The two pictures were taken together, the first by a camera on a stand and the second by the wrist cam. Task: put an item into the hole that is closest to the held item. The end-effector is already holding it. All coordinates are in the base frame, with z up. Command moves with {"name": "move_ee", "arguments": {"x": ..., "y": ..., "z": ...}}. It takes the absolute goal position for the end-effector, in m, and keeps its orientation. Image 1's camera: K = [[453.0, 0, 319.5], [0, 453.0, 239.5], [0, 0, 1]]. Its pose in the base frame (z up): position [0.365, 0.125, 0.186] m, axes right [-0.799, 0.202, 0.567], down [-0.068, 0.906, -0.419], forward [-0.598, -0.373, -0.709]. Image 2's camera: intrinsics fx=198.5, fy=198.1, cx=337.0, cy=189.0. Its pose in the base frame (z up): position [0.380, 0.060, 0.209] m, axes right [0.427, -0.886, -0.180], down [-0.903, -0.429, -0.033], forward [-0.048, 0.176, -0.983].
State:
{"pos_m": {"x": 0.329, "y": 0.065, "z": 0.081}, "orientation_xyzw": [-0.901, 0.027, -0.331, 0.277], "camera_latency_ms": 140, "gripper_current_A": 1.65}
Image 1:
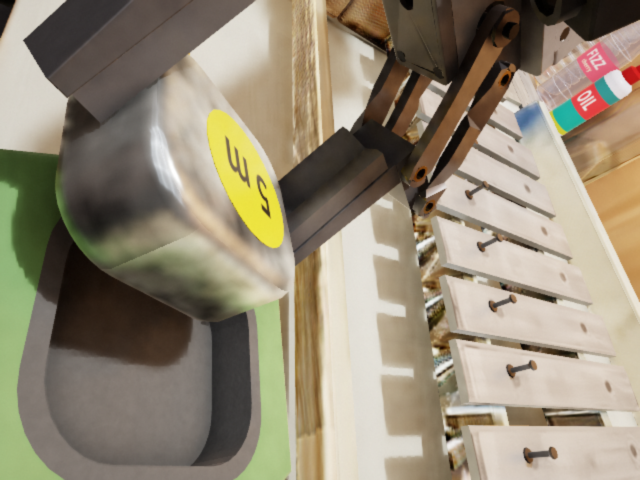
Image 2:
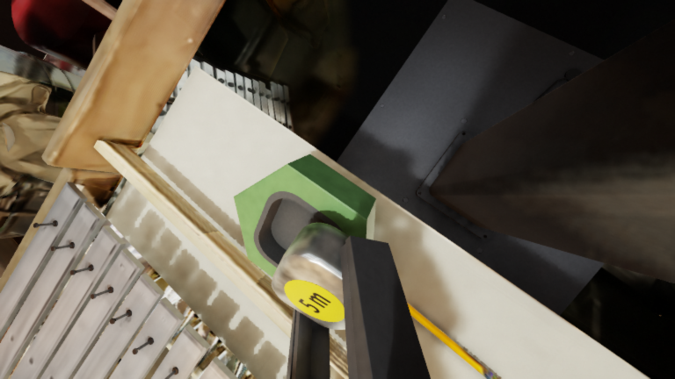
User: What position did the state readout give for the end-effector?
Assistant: {"x": 0.329, "y": 0.065, "z": 0.081}

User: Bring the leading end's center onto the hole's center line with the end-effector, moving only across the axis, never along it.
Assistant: {"name": "move_ee", "arguments": {"x": 0.317, "y": 0.097, "z": 0.075}}
